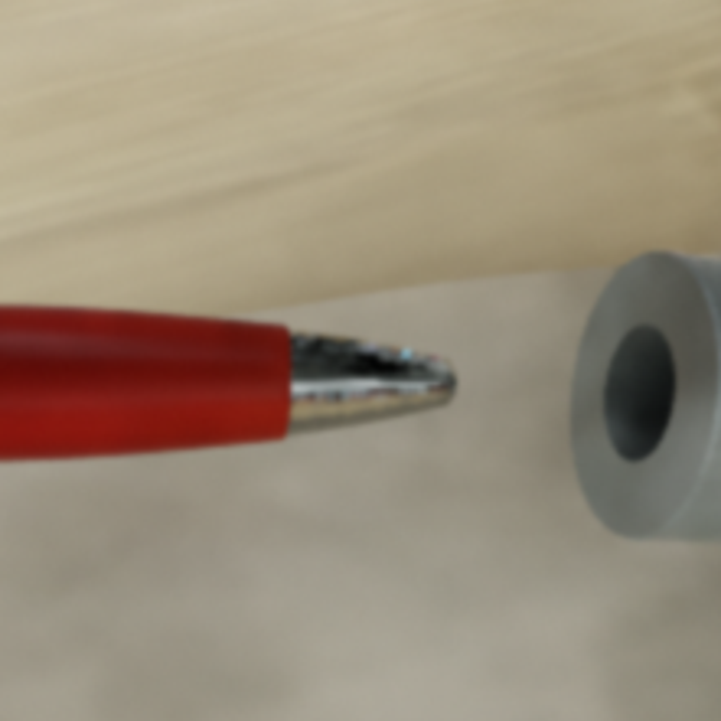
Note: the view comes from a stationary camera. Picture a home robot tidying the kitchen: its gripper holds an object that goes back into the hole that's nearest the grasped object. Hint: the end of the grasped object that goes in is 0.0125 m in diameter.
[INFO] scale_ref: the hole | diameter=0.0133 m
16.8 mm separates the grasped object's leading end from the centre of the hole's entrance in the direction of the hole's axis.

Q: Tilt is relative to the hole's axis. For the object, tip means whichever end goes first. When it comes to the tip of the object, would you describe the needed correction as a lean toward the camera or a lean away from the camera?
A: Away
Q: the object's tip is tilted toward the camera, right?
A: yes
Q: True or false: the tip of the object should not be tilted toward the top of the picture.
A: True
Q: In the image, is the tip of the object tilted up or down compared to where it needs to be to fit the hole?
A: up
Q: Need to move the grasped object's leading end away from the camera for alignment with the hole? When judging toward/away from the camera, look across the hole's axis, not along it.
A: No
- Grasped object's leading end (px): (453, 382)
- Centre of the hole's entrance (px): (638, 392)
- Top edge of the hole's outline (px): (645, 324)
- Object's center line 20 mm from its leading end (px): (227, 382)
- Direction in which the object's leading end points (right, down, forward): [0.93, 0.03, 0.37]
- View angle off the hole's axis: 59 deg
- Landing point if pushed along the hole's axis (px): (609, 398)
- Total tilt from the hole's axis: 13 deg
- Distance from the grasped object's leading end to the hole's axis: 5 mm
